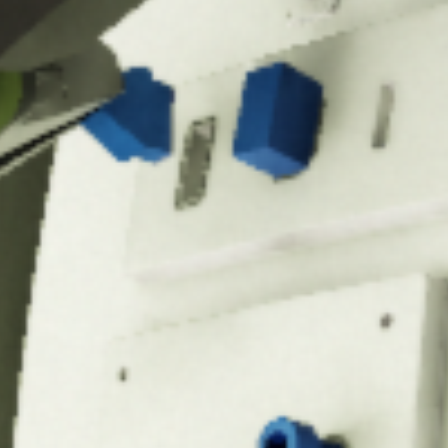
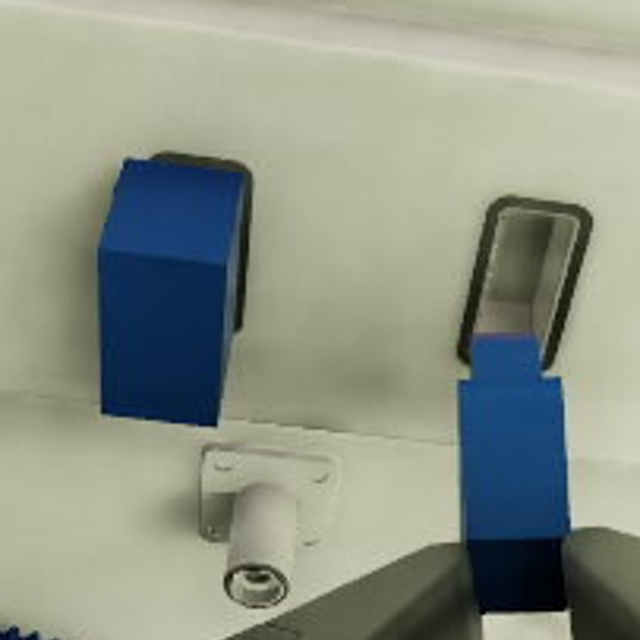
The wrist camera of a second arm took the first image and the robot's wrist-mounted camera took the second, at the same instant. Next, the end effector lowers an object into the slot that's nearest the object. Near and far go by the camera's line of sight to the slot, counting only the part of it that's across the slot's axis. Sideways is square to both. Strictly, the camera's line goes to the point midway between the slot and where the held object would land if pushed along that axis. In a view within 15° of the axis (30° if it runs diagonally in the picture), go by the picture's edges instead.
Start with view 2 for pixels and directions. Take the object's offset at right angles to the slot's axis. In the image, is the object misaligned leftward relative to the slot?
Yes
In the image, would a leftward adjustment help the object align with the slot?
No
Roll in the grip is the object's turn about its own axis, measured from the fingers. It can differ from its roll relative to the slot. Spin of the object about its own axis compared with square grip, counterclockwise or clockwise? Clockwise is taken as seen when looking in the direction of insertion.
clockwise
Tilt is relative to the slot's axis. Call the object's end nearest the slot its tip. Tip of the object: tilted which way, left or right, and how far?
2° to the left
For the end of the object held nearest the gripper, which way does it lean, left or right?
right
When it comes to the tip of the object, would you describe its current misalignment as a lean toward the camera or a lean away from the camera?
Away
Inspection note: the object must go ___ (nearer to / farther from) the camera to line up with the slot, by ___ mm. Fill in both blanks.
Nearer to, 4.0 mm
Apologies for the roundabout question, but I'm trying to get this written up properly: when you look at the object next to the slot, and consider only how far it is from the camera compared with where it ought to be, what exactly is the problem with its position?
It's too far from the camera
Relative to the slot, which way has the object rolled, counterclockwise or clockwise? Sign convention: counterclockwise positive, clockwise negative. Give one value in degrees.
+10
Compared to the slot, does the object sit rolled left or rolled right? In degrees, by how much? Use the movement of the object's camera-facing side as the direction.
10° left
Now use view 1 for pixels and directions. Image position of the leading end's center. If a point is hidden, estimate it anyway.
[164, 125]
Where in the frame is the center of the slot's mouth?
[195, 162]
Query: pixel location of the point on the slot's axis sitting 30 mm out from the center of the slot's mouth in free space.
[113, 123]
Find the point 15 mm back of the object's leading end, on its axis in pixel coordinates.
[122, 109]
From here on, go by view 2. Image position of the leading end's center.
[502, 405]
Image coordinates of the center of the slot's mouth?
[521, 290]
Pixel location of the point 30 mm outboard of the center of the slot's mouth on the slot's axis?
[533, 481]
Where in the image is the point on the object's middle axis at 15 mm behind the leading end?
[510, 499]
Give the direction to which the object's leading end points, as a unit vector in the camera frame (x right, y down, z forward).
[0.00, -0.67, 0.74]
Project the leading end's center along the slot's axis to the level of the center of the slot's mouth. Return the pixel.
[499, 320]
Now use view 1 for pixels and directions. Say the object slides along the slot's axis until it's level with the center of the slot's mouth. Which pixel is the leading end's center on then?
[202, 144]
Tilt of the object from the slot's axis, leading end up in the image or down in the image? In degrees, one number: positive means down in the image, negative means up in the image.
-4
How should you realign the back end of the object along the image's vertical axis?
Tilt it up
